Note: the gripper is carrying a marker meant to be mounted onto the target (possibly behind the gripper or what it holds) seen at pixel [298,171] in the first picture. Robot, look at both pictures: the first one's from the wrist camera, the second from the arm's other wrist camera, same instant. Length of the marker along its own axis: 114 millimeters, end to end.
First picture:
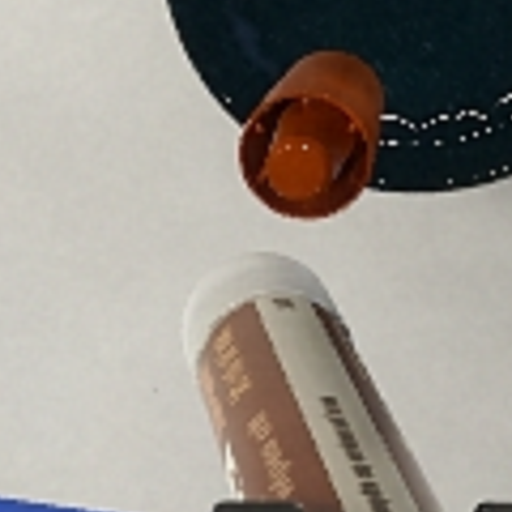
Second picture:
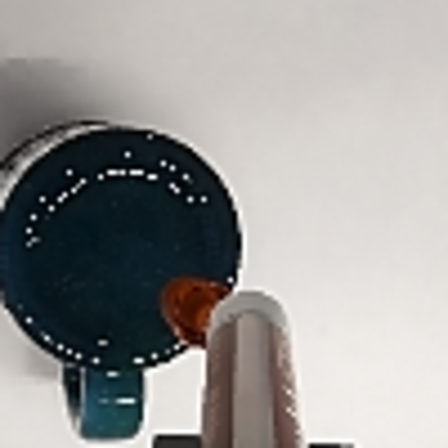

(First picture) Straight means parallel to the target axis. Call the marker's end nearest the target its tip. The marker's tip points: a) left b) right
a

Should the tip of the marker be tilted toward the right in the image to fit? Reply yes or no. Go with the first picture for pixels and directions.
yes

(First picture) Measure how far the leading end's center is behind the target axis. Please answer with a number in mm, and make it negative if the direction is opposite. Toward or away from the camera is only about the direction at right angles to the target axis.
4.2

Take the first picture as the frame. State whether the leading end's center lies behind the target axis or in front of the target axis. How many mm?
4.2 mm behind

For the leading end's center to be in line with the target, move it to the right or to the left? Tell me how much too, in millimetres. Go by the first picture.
3.2 mm left

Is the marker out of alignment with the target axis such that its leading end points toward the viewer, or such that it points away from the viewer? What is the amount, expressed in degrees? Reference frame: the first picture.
14° away

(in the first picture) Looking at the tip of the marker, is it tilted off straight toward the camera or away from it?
Away
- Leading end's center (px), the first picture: (257, 325)
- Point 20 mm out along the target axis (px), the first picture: (271, 229)
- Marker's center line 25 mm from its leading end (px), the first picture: (286, 394)
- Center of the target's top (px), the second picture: (211, 319)
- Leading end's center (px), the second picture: (249, 328)
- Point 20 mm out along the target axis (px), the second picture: (233, 334)
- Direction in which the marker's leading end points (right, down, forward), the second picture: [0.02, -0.22, 0.97]
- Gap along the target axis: 37.3 mm
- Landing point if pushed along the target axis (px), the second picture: (205, 300)
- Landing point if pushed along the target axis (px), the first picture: (308, 208)

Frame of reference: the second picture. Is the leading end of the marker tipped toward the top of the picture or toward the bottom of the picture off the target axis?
Up

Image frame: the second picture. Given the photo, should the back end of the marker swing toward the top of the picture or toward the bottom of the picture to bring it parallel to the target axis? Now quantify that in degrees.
8° up

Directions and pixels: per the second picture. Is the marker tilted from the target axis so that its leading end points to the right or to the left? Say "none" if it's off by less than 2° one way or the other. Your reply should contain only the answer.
Right
